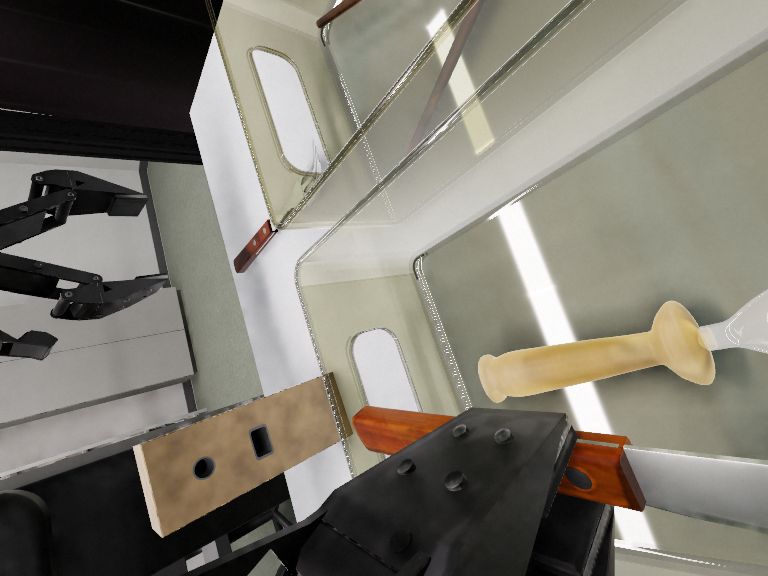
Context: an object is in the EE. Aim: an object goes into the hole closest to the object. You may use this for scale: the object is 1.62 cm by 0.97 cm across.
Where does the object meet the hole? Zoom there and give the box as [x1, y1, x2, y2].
[210, 280, 460, 530]
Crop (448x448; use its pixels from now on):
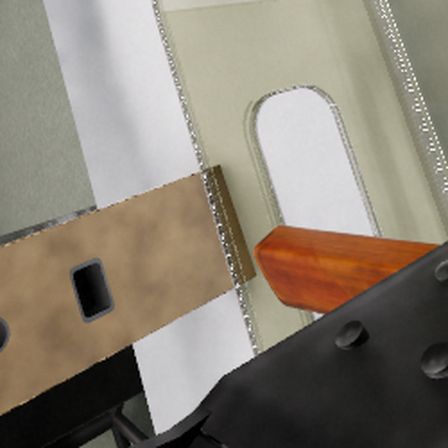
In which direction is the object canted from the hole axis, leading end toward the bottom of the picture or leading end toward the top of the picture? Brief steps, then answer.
Leading end at x=279, y=264
20 mm back along its center line: x=333, y=273
If it were straight, that would be at x=334, y=257
The difference has a component of 15.8 px toward the bottom of the picture
At about 5.26 px/mm, that's 15.8 / 5.26 = 3.0 mm
Its rear end leans asin(3.0 / 20) = 9° that way, so its leading end points toward the top of the picture
=> up
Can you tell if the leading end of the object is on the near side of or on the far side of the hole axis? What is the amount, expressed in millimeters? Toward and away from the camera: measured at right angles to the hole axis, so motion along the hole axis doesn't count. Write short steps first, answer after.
Leading end at x=279, y=264, hole at x=92, y=289
Gap along the axis ≈ 124.7 mm
Pushed straight in, it lands at x=86, y=288
Its miss has a component of 5.4 px to the near side
Scale that way ≈ 2.74 px/mm
Offset = 5.4 / 2.74 = 2.0 mm
=> 2.0 mm to the near side
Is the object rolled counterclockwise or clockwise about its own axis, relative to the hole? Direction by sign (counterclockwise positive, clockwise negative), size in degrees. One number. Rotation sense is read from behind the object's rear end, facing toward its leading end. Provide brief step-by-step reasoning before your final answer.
Across its leading end, its midline runs from x=264, y=279 to x=293, y=250
Matched to the hole, that would run from x=262, y=273 to x=296, y=255
So it's rolled about 16° counterclockwise
=> +16
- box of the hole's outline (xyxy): [71, 260, 112, 319]
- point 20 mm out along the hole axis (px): x=112, y=287
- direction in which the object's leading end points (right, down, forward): [-0.59, 0.21, 0.78]
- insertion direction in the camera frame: [-0.60, 0.35, 0.72]
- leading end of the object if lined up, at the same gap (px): x=286, y=267
